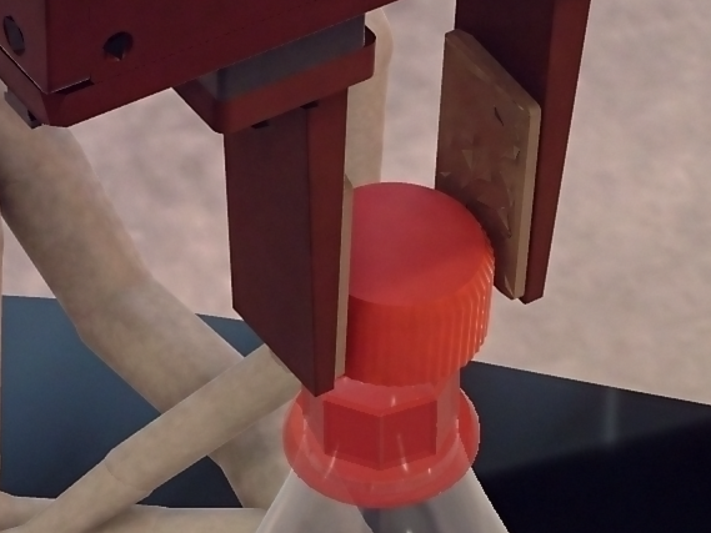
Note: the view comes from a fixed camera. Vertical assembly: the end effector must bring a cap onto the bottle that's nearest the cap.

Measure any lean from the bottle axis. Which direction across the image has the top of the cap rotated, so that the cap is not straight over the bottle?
Right
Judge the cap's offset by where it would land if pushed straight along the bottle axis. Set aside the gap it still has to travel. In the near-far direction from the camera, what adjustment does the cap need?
Move it farther from the camera.
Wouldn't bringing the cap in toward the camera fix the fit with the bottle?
No
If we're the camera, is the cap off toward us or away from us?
toward us
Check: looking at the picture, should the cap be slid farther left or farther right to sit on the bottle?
Farther left
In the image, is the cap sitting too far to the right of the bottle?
Yes
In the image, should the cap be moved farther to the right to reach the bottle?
No
